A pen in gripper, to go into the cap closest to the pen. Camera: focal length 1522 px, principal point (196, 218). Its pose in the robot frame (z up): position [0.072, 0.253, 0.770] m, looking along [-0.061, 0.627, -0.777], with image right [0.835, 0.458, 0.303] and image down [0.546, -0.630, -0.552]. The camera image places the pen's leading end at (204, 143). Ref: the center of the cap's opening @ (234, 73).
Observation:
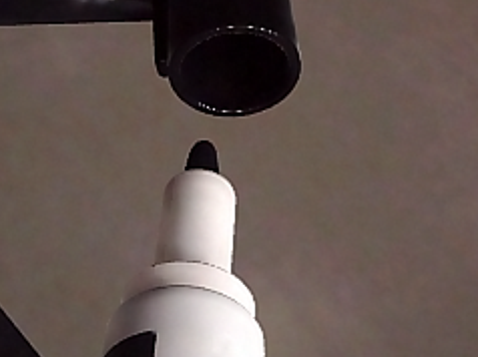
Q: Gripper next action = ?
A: Tilt the pen's rear end 7° right and 7° to the far side, pivoting on its leading end. Shift the pen 3.8 mm right and 2.7 mm to the near side. Then slide it straight in.
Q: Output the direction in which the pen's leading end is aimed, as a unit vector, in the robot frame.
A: [-0.37, 0.92, -0.13]
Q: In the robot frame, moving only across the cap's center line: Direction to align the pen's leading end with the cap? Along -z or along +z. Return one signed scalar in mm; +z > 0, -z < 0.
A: 3.9
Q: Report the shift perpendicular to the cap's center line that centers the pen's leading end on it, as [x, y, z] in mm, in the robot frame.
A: [2.1, 1.5, 3.9]
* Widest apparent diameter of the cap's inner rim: 109 px
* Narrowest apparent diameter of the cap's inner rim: 75 px
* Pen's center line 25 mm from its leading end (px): (186, 323)
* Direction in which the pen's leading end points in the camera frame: [0.07, -0.71, 0.70]
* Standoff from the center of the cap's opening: 7.2 mm
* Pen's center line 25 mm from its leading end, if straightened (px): (218, 341)
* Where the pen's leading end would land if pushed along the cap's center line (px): (201, 93)
